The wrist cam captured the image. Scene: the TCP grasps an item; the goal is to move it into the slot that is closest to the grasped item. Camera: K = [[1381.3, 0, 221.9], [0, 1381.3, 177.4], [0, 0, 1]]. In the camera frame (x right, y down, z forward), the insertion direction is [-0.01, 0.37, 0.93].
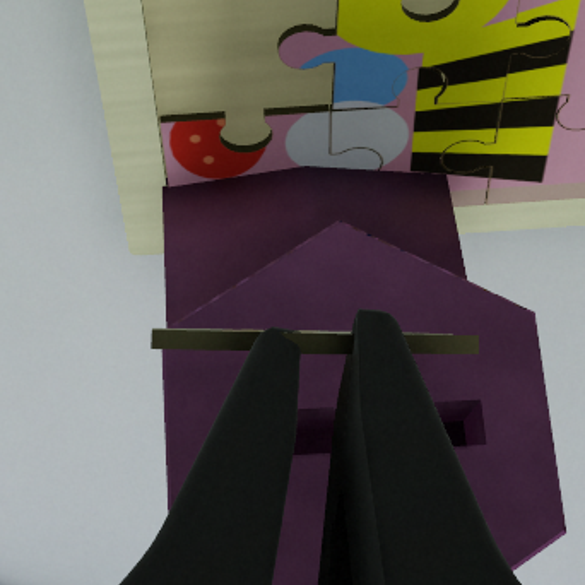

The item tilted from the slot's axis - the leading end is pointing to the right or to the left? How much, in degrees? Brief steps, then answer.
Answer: Leading end at [278, 337]
30 mm back along its center line: [301, 340]
If it were straight, that would be at [292, 255]
The difference has a component of 8.8 px to the right
At about 10.37 px/mm, that's 8.8 / 10.37 = 0.8 mm
Its back end leans asin(0.8 / 30) = 2° that way, so its leading end points to the left
Answer: Left, 2°

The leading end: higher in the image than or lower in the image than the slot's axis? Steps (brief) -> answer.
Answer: Leading end at [278, 337], slot at [358, 428]
Gap along the axis ≈ 27.7 mm
Pushed straight in, it lands at [268, 391]
Its miss has a component of 37.2 px toward the top of the picture
Scale that way ≈ 7.33 px/mm
Offset = 37.2 / 7.33 = 5.1 mm
Answer: Higher

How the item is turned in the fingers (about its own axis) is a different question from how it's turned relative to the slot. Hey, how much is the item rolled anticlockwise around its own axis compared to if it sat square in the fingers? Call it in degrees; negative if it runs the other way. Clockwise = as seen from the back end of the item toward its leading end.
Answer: 7

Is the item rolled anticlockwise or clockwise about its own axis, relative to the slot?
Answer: Clockwise

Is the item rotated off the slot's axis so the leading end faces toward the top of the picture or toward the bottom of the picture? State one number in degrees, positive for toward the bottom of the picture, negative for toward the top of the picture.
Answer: -16
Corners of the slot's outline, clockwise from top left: [232, 412], [480, 399], [486, 444], [234, 458]
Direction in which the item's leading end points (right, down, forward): [-0.04, 0.10, 0.99]
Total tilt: 16°
